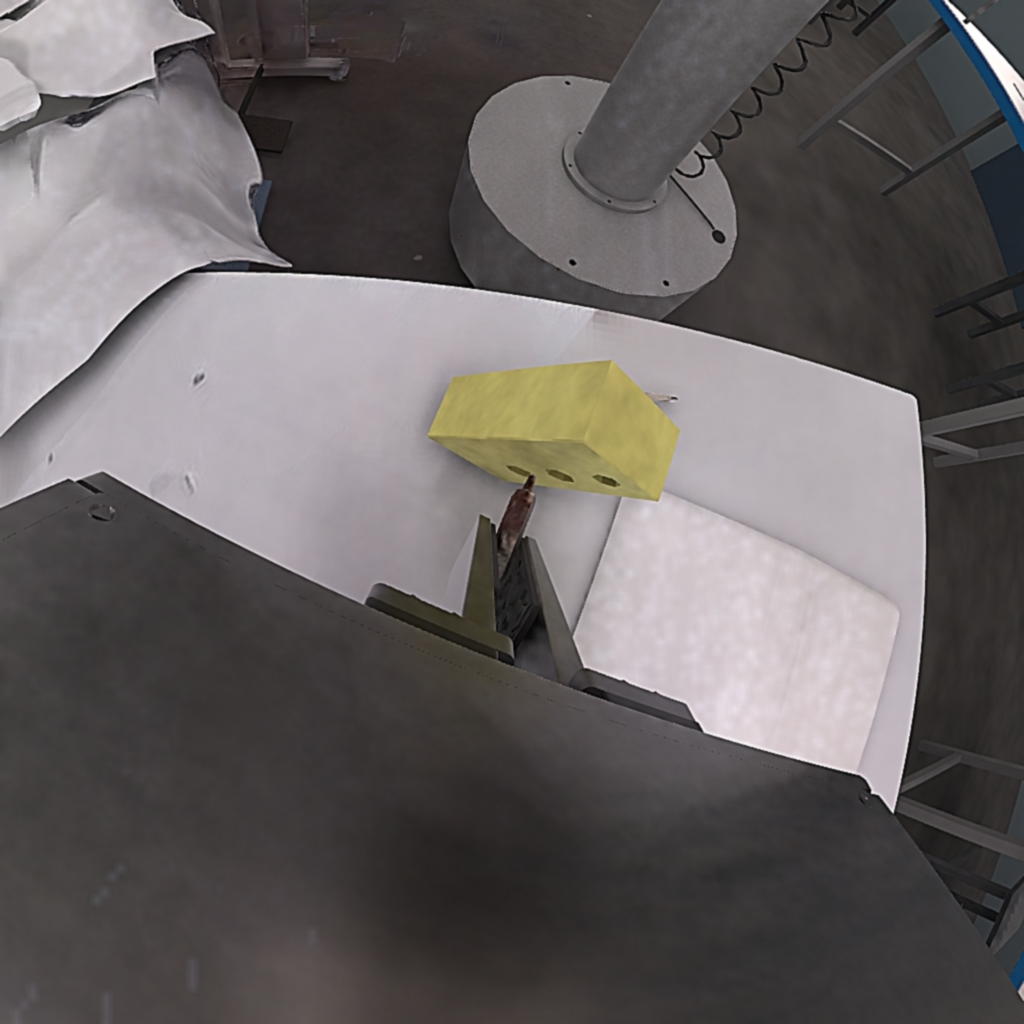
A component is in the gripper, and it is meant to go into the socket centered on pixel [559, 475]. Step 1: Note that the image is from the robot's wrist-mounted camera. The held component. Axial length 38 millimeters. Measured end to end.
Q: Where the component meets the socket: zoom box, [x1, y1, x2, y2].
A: [450, 400, 620, 570]
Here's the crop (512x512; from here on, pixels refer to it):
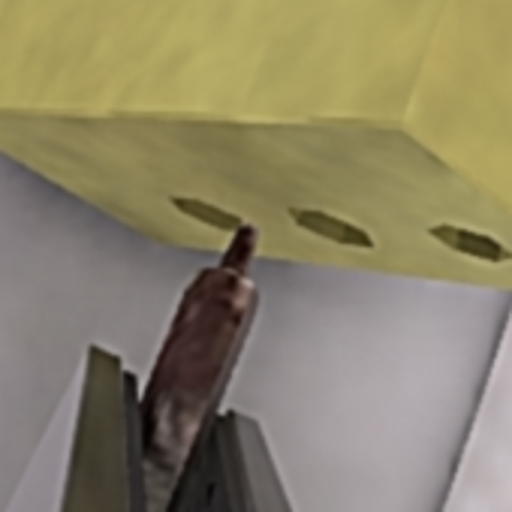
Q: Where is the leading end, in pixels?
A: [250, 227]
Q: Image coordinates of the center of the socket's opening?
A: [330, 228]
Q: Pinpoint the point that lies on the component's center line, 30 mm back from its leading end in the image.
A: [152, 472]
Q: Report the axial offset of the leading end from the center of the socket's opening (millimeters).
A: 4.4 mm
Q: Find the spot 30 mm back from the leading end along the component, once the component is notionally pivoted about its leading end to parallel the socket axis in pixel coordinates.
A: [155, 478]
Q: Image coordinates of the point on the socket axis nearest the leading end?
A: [317, 262]
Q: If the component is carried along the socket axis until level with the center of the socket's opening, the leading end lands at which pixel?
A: [263, 192]
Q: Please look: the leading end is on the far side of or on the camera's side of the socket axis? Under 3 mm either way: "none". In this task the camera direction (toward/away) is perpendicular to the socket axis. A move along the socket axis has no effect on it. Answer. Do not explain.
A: Camera's side
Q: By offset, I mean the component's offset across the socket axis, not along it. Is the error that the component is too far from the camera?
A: No
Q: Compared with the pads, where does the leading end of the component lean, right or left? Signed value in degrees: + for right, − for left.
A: 0
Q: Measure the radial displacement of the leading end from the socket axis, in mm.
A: 9.7 mm
